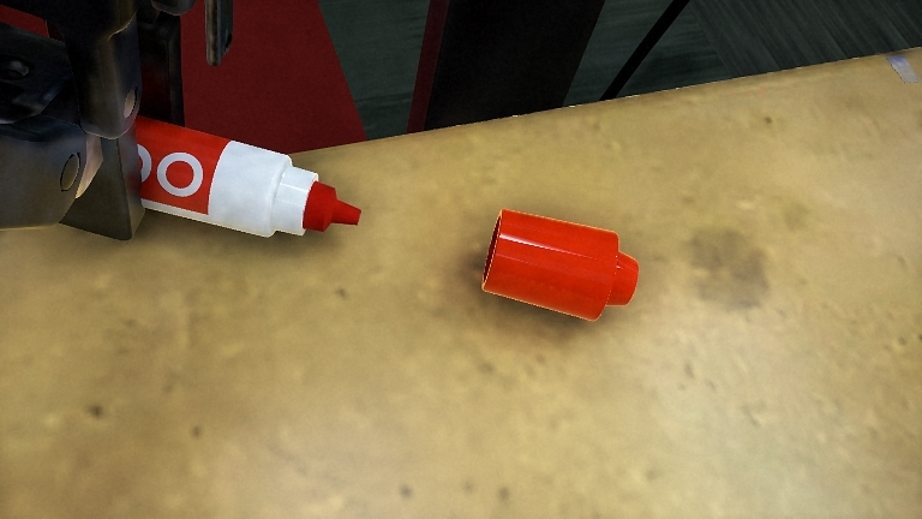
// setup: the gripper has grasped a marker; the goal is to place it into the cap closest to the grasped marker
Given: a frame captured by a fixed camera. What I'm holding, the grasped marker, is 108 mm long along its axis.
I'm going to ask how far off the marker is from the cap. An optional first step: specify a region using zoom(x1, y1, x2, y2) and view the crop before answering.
zoom(120, 49, 590, 519)
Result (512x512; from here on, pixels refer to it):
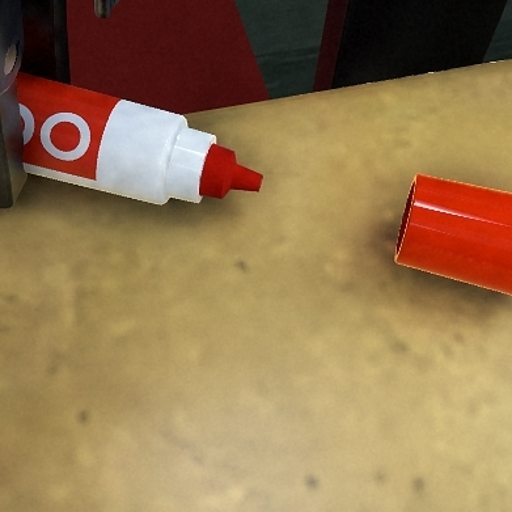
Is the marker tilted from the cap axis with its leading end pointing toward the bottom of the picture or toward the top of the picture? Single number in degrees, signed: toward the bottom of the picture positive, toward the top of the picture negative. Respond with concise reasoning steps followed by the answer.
Leading end at (260, 183)
30 mm back along its center line: (97, 141)
If it were straight, that would be at (97, 143)
The difference has a component of 2.4 px toward the top of the picture
At about 5.59 px/mm, that's 2.4 / 5.59 = 0.4 mm
Its back end leans asin(0.4 / 30) = 1° that way, so its leading end points toward the bottom of the picture
So: 1
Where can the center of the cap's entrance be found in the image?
(405, 218)
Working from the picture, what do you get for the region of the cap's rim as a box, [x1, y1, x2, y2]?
[396, 181, 414, 254]
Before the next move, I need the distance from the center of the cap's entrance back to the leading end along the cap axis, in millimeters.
26.7 mm
